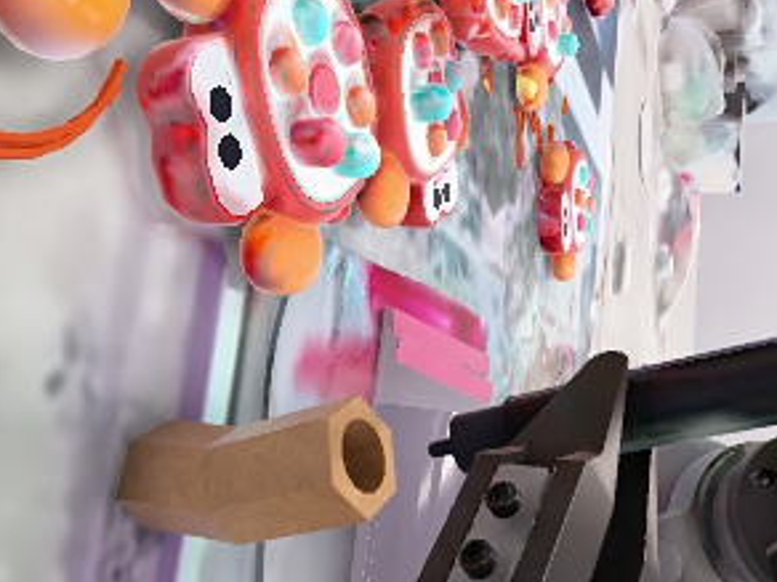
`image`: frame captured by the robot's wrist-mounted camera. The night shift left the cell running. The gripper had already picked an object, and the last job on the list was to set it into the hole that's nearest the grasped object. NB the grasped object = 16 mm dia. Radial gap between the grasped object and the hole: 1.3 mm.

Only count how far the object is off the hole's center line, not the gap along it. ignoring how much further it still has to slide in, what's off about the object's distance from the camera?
it's too close
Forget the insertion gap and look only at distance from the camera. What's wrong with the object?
Too close to the camera.
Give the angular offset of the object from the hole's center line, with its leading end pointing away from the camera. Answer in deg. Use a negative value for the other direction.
0
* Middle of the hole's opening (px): [364, 455]
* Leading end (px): [428, 451]
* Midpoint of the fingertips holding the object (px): [627, 375]
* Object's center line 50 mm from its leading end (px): [657, 404]
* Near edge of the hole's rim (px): [342, 460]
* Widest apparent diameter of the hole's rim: 77 px
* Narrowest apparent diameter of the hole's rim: 42 px
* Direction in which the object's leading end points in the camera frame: [-0.87, 0.26, 0.41]
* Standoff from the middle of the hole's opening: 23.4 mm
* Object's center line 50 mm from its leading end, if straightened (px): [655, 400]
